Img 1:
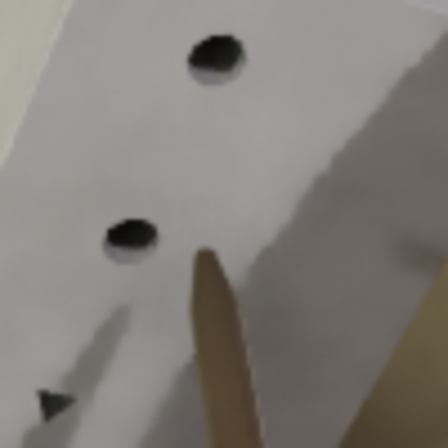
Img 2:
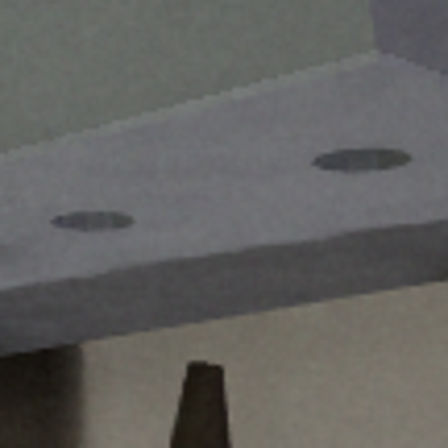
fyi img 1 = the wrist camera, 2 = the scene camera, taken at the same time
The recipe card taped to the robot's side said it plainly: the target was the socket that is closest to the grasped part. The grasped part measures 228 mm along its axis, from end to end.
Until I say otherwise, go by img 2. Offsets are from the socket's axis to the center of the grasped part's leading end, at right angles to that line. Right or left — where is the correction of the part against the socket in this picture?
Left
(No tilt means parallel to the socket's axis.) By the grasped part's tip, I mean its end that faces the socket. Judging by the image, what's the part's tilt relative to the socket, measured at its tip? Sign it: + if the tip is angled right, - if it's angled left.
9.0°
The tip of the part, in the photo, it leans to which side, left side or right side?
right
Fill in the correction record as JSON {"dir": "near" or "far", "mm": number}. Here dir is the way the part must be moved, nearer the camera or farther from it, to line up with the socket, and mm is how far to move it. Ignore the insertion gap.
{"dir": "far", "mm": 1.5}
